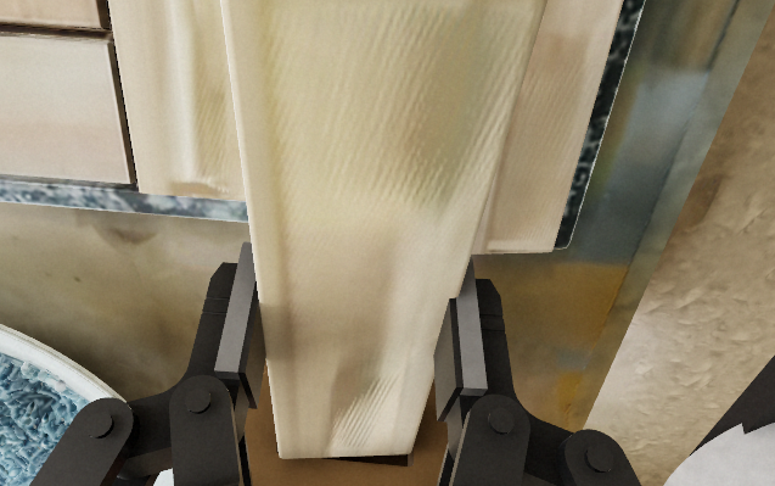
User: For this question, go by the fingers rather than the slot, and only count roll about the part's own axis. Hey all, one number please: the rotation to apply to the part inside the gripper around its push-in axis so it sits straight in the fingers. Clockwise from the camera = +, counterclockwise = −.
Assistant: 6°

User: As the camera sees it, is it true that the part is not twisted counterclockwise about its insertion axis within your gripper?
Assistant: No

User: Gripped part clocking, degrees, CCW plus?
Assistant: +6°

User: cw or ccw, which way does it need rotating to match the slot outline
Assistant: cw

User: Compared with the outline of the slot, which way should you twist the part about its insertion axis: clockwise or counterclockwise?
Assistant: Twist it clockwise.

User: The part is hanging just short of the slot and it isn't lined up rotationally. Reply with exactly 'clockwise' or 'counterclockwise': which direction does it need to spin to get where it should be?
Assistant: clockwise
